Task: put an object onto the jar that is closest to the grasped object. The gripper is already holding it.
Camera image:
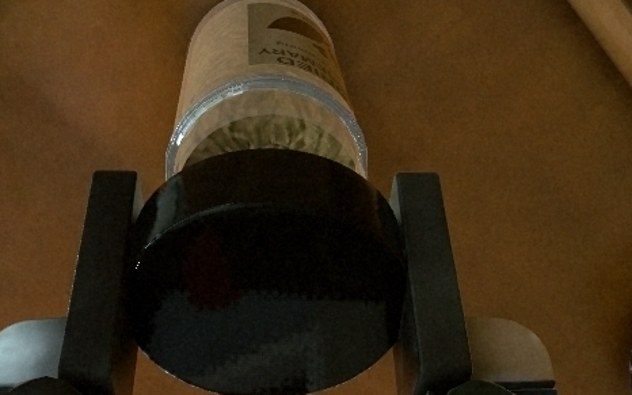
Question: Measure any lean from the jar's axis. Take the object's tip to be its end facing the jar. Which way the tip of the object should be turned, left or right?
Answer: It should be turned to the left.
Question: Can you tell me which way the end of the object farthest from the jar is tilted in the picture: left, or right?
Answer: Left
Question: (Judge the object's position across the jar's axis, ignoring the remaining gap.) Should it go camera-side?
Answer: No.
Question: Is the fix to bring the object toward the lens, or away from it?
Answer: Away from the lens, 7.2 mm.
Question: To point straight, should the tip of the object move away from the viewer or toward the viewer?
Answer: away
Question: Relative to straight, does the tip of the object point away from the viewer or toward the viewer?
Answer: toward
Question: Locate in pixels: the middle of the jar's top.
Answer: [269, 200]
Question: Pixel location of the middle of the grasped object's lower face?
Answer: [267, 254]
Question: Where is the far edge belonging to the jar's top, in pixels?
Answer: [274, 285]
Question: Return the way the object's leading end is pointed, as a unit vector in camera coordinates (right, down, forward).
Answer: [-0.03, -0.60, 0.80]
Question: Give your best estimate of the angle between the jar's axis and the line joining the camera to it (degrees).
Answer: 28 degrees
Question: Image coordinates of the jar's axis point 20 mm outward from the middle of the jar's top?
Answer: [272, 252]
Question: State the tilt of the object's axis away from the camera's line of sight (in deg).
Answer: 44 degrees
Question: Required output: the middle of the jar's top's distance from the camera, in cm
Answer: 17.3 cm
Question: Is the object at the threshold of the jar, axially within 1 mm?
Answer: No
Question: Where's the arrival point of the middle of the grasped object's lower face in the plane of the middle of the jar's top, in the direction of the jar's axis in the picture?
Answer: [262, 168]
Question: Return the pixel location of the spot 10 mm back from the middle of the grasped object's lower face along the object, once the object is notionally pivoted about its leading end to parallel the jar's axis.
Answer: [268, 288]
